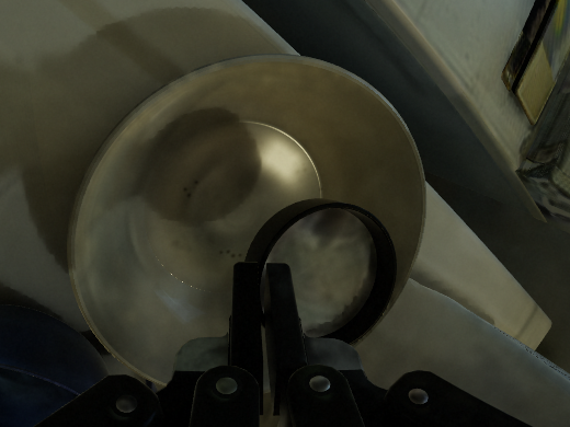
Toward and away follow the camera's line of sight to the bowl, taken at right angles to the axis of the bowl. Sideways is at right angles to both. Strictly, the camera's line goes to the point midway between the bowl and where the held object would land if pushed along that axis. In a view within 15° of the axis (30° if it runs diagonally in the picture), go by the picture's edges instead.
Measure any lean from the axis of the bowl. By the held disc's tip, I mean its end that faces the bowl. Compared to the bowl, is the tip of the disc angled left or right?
Left.

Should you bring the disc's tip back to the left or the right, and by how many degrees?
The right, 8°

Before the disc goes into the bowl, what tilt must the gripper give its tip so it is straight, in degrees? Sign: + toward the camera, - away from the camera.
+10°

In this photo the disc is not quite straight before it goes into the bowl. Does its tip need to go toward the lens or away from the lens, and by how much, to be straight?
Toward the lens, 10°

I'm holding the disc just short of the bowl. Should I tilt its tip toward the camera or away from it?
Toward the camera.

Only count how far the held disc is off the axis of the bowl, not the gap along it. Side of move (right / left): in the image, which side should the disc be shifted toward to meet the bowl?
Left
